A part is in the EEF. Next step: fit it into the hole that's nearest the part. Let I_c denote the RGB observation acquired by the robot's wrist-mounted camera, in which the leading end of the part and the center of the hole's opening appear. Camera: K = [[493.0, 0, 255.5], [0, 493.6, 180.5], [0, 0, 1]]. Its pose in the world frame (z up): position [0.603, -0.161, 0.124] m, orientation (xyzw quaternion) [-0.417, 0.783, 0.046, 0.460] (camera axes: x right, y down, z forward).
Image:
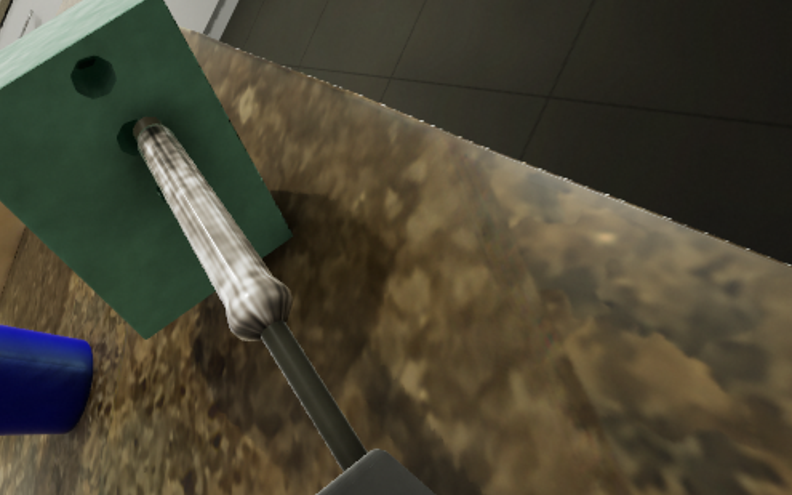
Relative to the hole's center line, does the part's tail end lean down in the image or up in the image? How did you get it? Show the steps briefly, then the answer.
Leading end at (146, 126)
50 mm back along its center line: (221, 246)
If it were straight, that would be at (204, 214)
The difference has a component of 39.2 px down in the image
At about 3.89 px/mm, that's 39.2 / 3.89 = 10.1 mm
Its tail end leans asin(10.1 / 50) = 12° that way, so its leading end points up in the image
So: Down

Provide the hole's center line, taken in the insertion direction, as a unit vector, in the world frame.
[0.95, 0.33, 0.00]

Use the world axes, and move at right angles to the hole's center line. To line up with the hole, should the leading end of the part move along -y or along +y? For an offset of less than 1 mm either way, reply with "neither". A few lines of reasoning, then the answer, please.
Move right ≈ -2.8 mm, along [0.18, -0.52, -0.83]
Move down in the image ≈ 3.3 mm, along [-0.27, 0.79, -0.55]
y: -2.8 × -0.52 + 3.3 × 0.79 = 4.1 mm
So: +y

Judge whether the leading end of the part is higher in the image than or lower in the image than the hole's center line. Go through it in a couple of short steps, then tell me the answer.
Leading end at (146, 126), hole at (137, 137)
Gap along the axis ≈ 1.1 mm
Pushed straight in, it lands at (145, 125)
Its miss has a component of 10.8 px up in the image
Scale that way ≈ 3.23 px/mm
Offset = 10.8 / 3.23 = 3.3 mm
So: Higher

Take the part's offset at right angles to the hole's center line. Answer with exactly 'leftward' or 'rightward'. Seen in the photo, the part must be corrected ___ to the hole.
leftward

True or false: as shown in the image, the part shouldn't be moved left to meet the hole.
False

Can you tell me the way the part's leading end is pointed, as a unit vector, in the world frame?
[0.96, 0.20, 0.17]

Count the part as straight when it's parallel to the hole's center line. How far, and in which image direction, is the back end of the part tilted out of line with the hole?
4° to the right

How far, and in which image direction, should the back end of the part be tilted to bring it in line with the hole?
4° to the left

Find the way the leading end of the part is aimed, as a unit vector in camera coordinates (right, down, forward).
[-0.47, -0.60, 0.65]

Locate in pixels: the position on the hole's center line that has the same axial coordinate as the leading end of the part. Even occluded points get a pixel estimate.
(138, 139)
